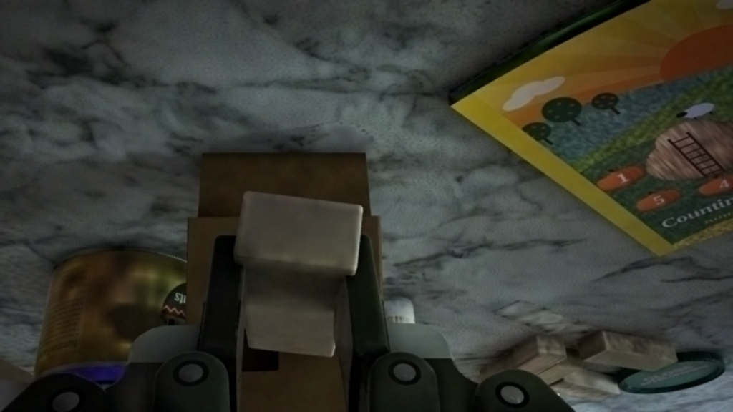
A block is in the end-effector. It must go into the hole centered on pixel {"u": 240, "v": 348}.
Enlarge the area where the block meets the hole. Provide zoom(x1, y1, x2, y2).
zoom(110, 82, 440, 412)
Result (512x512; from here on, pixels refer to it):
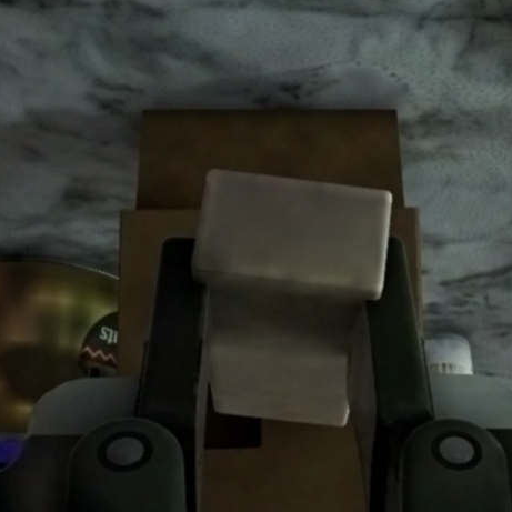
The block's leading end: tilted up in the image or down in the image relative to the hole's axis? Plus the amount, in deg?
down, 11°
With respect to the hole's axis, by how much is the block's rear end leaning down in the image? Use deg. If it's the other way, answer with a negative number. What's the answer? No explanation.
-11
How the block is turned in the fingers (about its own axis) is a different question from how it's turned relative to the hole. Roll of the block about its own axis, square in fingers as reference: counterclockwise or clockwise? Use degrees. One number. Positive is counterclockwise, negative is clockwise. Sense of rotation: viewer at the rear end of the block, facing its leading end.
-7
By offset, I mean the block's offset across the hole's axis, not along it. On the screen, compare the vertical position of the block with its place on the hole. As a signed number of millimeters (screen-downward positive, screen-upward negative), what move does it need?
+3.8 mm
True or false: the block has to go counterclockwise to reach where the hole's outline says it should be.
True.
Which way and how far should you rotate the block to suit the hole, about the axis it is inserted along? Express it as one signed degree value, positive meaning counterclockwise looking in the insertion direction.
+8°
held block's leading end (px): [284, 383]
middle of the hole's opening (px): [202, 413]
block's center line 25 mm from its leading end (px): [287, 344]
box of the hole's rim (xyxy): [141, 376, 261, 451]
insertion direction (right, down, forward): [-0.11, 0.25, 0.96]
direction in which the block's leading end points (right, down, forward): [-0.11, 0.43, 0.90]
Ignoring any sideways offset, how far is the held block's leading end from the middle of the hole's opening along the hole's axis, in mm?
Hard to tell from nearly end-on: roughly 24 to 50 mm. A look from the side would help.
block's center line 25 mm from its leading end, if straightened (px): [285, 372]
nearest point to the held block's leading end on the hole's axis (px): [189, 403]
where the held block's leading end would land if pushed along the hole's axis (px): [283, 396]
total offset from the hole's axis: 18.3 mm
